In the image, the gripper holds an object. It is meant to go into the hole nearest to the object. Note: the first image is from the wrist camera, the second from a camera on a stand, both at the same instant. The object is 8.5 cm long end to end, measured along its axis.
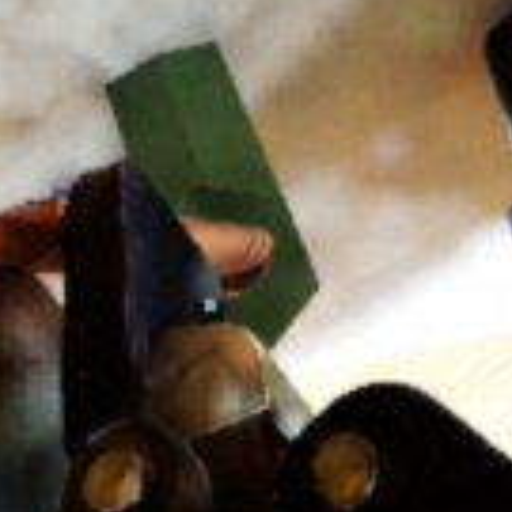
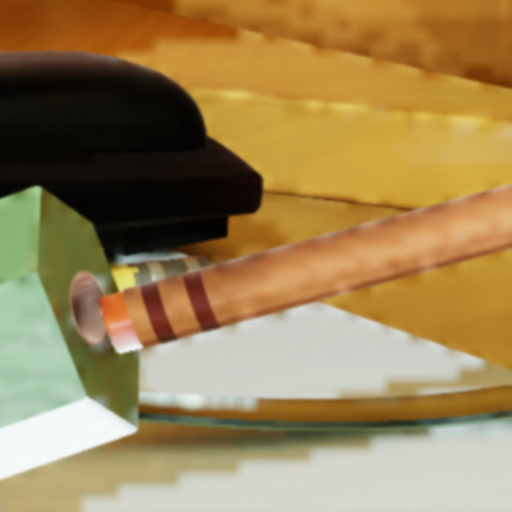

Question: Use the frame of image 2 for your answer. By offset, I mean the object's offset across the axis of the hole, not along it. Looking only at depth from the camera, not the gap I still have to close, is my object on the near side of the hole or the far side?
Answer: It's on the near side.

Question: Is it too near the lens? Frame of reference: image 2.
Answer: Yes

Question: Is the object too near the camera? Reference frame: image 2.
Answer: Yes

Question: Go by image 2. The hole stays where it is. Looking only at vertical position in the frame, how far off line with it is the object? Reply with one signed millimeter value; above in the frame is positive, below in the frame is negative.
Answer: -2.6 mm

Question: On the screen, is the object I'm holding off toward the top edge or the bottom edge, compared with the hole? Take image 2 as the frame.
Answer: bottom

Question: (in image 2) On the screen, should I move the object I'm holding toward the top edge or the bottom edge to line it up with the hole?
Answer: top

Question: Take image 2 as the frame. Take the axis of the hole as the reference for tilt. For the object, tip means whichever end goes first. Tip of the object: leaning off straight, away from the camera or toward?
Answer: Toward

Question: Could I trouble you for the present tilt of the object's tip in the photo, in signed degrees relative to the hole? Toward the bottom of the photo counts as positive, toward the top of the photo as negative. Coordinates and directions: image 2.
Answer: -4°

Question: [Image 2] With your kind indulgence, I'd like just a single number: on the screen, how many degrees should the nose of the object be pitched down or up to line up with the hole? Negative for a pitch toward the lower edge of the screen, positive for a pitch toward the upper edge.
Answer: -4°

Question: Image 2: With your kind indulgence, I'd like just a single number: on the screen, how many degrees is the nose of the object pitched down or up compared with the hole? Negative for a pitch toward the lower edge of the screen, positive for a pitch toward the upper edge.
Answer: +4°
